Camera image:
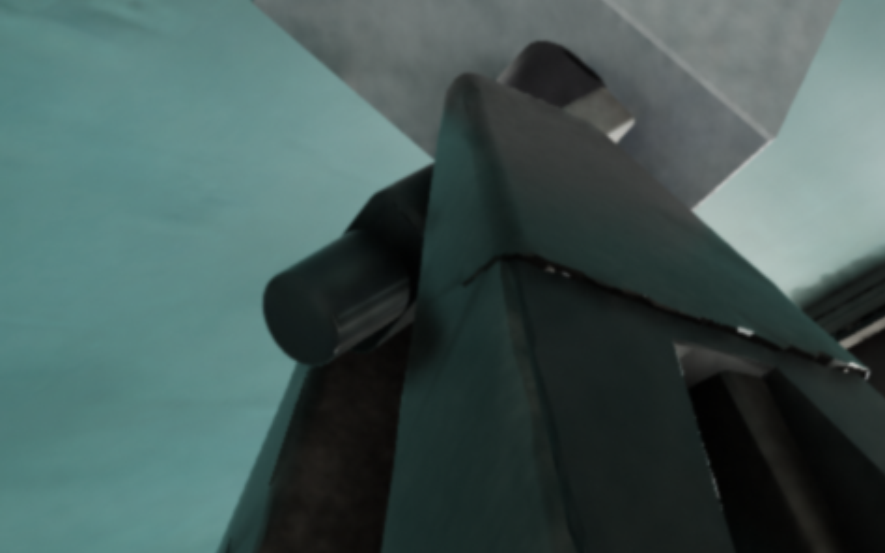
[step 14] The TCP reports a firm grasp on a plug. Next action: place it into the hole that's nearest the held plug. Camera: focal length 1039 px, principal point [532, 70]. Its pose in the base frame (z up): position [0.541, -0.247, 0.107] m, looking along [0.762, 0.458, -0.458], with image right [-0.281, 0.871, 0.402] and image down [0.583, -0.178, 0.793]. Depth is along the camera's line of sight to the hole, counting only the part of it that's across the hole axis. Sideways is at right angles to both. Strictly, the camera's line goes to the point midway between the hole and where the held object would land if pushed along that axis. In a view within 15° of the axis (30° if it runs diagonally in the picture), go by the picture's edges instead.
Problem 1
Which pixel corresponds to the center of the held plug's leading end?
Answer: [582, 144]

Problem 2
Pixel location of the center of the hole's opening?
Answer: [535, 116]

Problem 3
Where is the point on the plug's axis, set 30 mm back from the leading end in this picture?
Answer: [369, 276]

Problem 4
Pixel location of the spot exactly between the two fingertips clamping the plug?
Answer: [494, 226]

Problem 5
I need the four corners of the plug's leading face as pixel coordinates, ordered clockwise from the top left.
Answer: [601, 84], [636, 120], [563, 201], [531, 166]

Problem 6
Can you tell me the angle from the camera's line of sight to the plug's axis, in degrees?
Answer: 35 deg

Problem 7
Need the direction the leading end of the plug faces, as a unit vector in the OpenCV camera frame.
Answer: [0.52, -0.24, 0.82]

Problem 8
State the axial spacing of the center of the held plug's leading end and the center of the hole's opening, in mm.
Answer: 2.9 mm

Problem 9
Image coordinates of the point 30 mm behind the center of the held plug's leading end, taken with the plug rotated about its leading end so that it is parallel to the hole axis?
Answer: [413, 367]

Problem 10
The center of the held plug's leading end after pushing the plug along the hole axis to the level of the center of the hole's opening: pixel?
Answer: [593, 128]

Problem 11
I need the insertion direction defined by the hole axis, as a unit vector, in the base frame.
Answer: [0.20, 0.81, -0.55]

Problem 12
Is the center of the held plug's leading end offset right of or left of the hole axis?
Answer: right

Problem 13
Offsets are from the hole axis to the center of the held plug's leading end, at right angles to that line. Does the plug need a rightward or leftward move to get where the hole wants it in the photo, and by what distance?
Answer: Leftward, 5.1 mm

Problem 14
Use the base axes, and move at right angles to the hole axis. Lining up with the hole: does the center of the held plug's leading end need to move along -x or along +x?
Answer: +x

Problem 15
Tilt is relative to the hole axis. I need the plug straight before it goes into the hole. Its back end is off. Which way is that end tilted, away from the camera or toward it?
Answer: Toward the camera.

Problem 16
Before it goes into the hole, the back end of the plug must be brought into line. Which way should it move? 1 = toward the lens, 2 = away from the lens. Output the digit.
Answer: 2

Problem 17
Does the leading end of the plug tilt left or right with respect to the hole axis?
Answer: right

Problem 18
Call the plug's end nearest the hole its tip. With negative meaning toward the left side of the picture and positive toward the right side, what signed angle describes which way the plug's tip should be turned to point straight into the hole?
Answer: -12°

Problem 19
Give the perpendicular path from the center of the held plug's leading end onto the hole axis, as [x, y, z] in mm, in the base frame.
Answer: [2.8, -3.5, -4.1]

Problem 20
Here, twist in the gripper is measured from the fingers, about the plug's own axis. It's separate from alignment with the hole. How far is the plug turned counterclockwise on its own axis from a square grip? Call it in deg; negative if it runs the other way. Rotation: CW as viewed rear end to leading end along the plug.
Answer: 1

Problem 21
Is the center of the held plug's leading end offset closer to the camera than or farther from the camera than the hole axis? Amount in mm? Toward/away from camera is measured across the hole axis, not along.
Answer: closer, 3.4 mm

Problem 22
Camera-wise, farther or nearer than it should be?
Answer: Nearer

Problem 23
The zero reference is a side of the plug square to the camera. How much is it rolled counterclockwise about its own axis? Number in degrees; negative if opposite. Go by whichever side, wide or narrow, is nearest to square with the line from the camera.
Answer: 14

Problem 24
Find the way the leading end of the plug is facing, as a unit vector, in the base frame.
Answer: [0.33, 0.87, -0.36]

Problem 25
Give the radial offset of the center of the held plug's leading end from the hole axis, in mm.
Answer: 6.1 mm
